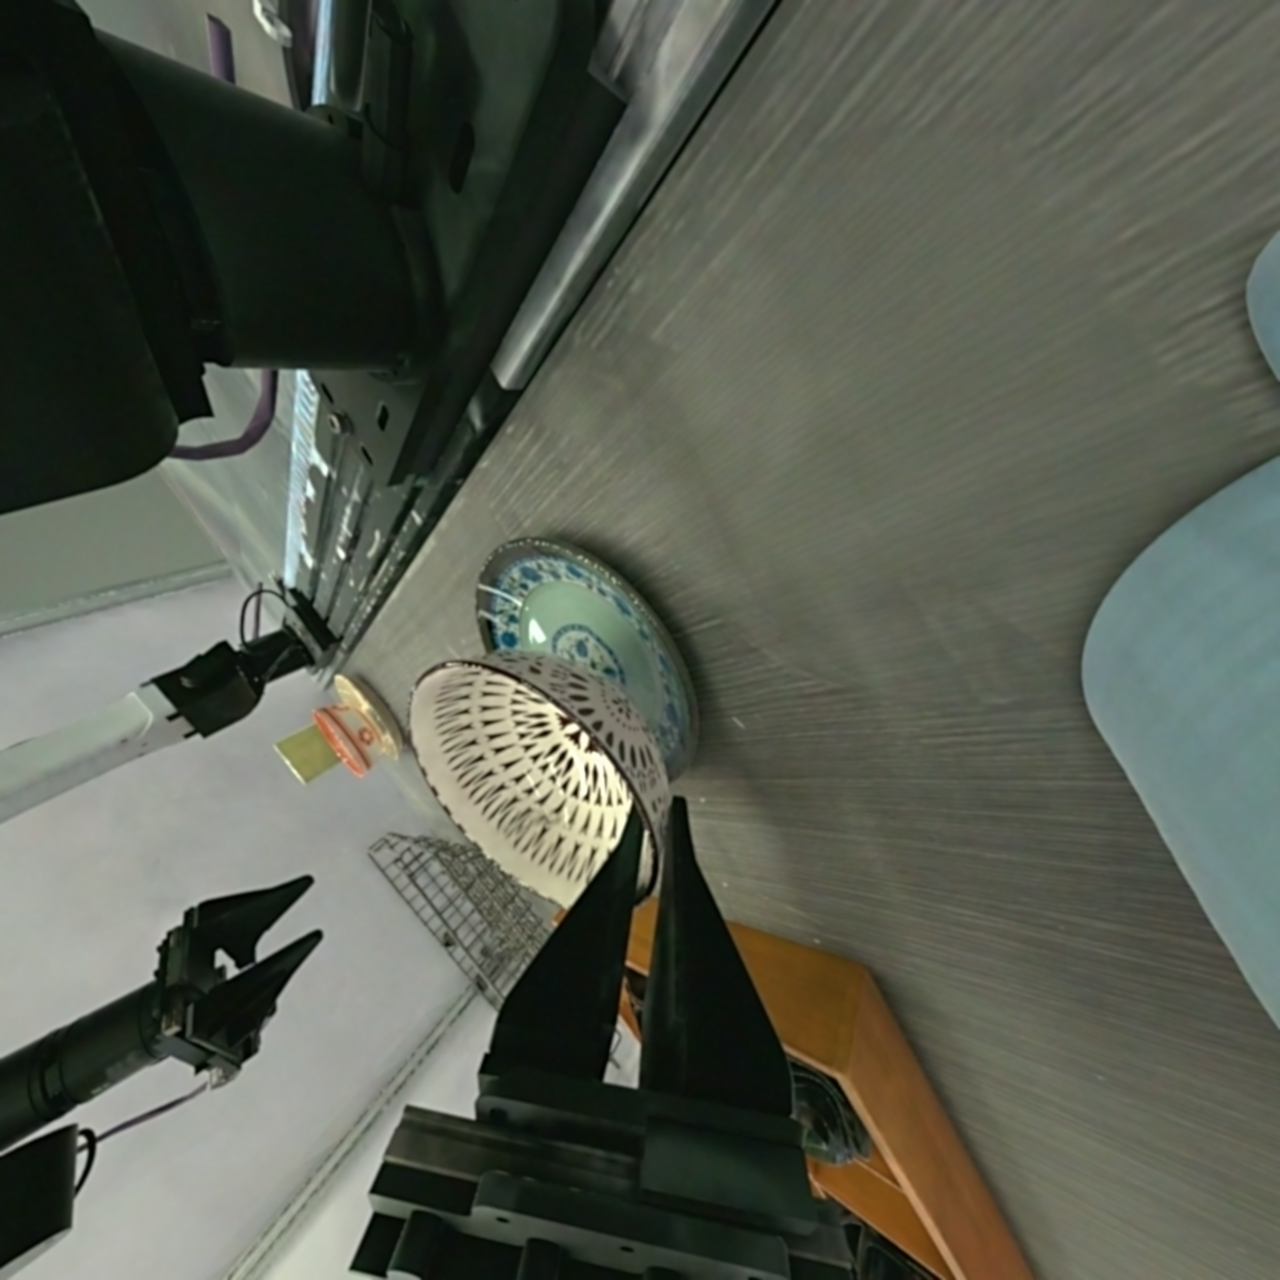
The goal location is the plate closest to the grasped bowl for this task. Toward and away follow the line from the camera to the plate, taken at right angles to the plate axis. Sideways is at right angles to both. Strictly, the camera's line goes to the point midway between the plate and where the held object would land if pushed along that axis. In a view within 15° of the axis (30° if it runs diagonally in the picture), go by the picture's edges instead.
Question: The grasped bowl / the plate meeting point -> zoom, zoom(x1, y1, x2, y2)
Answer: zoom(180, 290, 890, 1000)
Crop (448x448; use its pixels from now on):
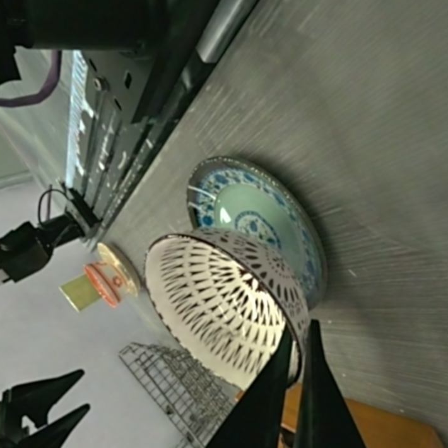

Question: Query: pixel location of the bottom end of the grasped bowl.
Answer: (266, 266)

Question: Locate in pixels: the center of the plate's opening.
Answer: (245, 245)

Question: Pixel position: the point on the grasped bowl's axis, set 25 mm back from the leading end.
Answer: (247, 285)

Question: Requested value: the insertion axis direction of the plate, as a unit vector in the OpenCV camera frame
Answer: [0.57, -0.45, 0.69]

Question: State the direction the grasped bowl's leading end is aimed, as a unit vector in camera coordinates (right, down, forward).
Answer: [0.45, -0.40, 0.80]

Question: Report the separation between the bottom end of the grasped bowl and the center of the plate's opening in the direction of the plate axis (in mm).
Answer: 8

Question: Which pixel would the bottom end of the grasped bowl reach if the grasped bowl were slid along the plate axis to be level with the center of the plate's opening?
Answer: (272, 260)

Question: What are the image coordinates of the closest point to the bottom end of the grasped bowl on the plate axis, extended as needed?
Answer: (238, 250)

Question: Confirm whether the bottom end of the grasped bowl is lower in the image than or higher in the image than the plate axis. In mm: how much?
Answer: 24 mm lower

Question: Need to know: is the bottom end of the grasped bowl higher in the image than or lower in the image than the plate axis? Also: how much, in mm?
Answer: 24 mm lower

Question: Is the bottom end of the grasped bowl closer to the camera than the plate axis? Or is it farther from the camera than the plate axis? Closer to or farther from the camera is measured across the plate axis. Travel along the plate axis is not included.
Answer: Closer

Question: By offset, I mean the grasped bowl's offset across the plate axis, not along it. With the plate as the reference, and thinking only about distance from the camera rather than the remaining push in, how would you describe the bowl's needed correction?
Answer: Further from the camera

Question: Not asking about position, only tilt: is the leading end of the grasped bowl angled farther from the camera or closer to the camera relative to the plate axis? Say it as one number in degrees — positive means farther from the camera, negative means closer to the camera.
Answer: 10

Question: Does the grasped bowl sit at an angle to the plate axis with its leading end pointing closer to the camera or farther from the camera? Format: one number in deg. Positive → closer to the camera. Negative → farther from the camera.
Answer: -10
